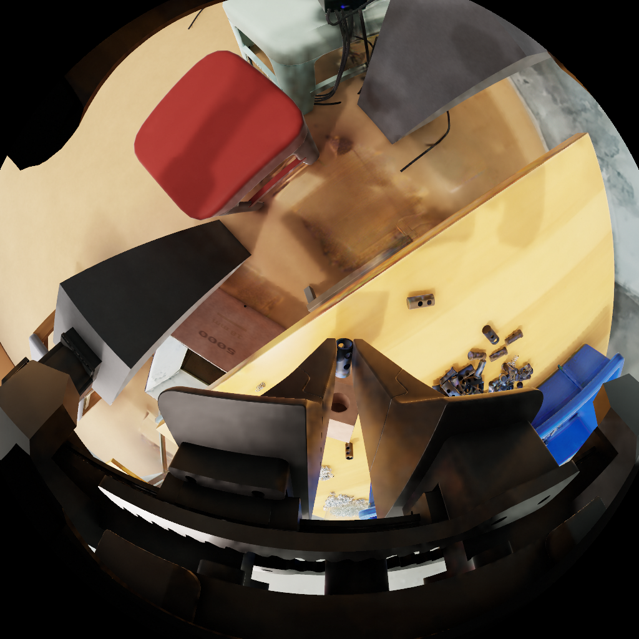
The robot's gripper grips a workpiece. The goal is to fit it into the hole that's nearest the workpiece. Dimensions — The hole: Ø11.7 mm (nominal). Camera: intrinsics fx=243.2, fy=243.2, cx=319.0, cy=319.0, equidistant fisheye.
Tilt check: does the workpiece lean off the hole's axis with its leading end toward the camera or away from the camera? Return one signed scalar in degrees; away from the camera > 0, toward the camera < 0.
-8
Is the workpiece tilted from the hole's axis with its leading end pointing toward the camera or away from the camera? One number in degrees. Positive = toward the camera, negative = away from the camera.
+8
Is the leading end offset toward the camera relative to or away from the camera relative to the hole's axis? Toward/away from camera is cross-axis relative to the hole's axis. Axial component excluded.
away
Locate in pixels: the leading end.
(341, 372)
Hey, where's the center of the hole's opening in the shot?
(338, 402)
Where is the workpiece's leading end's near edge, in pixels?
(341, 378)
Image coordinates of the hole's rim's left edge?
(326, 400)
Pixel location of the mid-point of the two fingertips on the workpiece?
(341, 349)
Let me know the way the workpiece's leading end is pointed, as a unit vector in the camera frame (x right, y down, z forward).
[-0.01, 0.85, 0.53]
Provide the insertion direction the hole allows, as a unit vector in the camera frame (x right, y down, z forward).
[0.00, 0.76, 0.65]
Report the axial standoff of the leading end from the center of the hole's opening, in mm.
14 mm
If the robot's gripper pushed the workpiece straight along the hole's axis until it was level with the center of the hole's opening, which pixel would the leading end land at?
(339, 388)
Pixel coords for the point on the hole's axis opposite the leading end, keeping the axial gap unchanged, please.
(340, 387)
